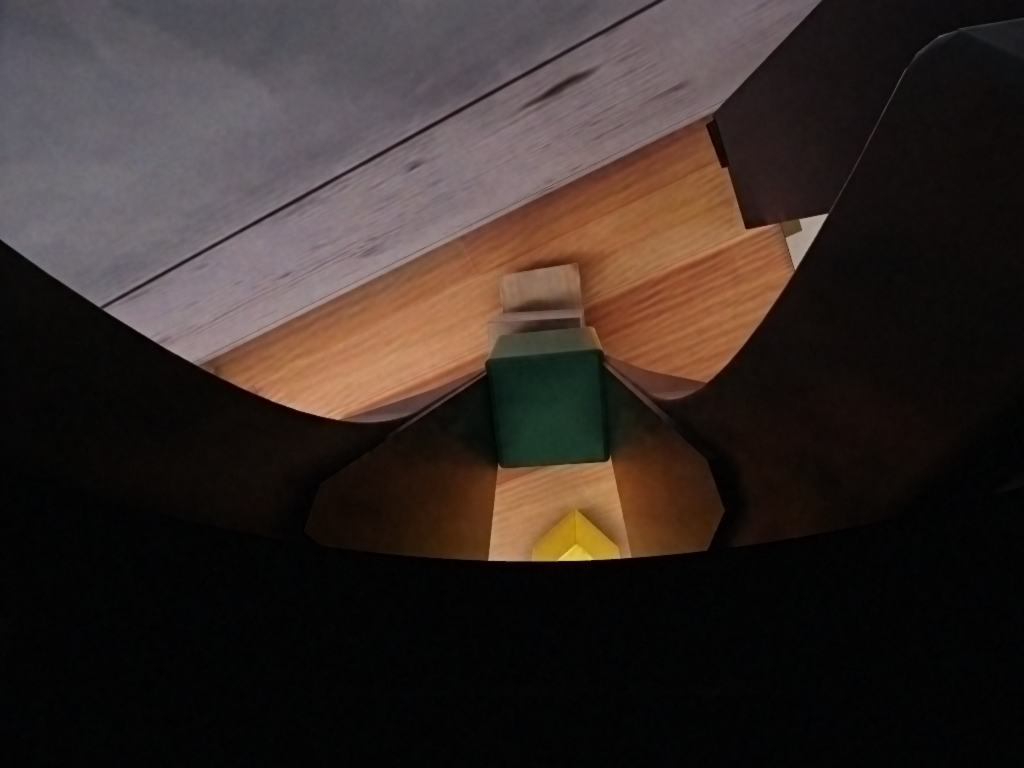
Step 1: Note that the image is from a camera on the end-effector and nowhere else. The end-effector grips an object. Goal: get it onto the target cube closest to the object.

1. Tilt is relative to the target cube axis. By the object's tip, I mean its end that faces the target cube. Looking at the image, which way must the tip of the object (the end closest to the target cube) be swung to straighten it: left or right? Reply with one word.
right

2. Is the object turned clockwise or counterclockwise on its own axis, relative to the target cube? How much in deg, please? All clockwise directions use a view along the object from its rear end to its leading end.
counterclockwise, 2°

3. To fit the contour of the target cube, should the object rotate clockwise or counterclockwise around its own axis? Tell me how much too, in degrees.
clockwise, 2°

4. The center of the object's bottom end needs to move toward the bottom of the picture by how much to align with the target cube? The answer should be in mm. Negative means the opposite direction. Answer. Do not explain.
-2

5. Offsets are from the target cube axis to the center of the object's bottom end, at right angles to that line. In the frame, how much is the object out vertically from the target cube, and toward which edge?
2 mm, toward the bottom edge

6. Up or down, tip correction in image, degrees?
Down 5°

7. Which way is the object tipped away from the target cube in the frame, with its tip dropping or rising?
rising
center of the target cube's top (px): [535, 368]
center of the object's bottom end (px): [549, 377]
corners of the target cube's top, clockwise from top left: [485, 322], [580, 316], [583, 413], [493, 416]
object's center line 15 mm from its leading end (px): [549, 395]
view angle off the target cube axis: 13°
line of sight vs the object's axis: 18°
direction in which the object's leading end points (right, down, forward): [0.08, -0.32, 0.94]

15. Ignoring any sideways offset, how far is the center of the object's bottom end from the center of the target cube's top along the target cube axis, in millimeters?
Unclear when looking along the axis: about 0 to 14 mm. A side view would settle it.
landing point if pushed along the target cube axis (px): [550, 375]
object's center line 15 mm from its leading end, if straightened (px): [547, 390]
